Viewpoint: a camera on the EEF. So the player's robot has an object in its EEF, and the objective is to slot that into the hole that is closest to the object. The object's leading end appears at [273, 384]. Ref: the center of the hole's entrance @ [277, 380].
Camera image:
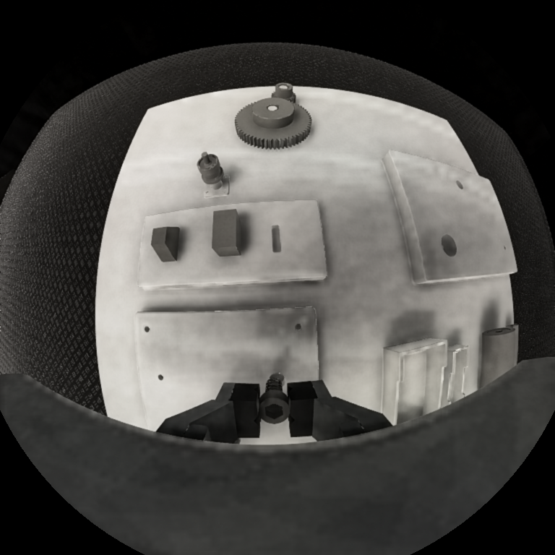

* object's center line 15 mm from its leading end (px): [274, 396]
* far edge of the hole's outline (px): [277, 388]
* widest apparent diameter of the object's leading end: 16 px
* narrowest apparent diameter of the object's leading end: 14 px
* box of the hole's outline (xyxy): [268, 373, 285, 388]
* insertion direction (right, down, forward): [-0.01, 0.18, 0.98]
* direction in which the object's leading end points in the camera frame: [-0.02, 0.10, 1.00]
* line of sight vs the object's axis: 23.3°
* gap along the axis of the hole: 0.6 cm
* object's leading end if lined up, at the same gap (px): [277, 384]
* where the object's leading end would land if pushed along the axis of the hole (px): [274, 380]
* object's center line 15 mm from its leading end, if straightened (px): [273, 394]
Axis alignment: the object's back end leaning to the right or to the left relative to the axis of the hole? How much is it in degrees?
0.5° right
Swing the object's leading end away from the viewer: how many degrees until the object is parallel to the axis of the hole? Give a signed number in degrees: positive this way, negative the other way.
4.8
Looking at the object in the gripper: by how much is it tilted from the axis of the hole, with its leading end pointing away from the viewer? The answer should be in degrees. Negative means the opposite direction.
-4.8
